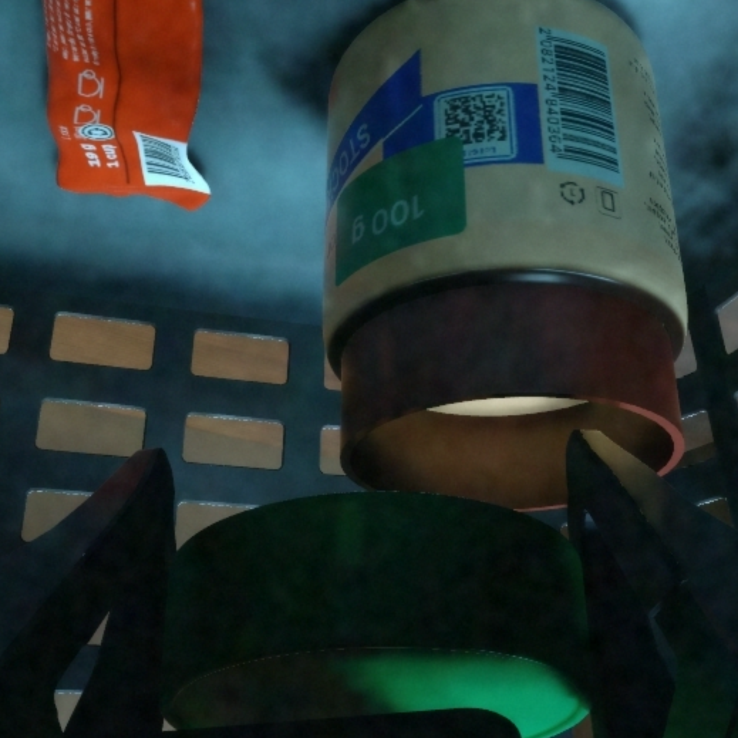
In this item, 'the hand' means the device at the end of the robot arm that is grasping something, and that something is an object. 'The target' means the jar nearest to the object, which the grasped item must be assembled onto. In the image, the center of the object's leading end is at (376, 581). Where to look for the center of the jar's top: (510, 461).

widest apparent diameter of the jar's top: 344 px
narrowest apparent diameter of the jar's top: 117 px
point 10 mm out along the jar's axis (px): (513, 517)
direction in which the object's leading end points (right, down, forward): [-0.02, -0.82, 0.57]
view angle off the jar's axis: 70.0°
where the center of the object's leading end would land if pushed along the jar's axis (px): (376, 455)
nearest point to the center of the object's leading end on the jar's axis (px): (516, 585)

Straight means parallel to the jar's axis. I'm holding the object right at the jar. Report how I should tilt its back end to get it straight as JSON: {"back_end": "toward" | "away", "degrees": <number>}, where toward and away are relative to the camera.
{"back_end": "away", "degrees": 7.8}

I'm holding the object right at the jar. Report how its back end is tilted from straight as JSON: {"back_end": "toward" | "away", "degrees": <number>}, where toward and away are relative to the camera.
{"back_end": "toward", "degrees": 7.8}

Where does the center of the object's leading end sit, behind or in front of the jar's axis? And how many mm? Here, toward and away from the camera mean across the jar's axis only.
in front, 4 mm

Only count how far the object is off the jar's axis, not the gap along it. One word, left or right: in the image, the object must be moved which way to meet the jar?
right

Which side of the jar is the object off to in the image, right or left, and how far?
Left, 23 mm

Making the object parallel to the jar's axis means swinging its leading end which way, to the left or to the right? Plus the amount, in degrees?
right, 1.3°
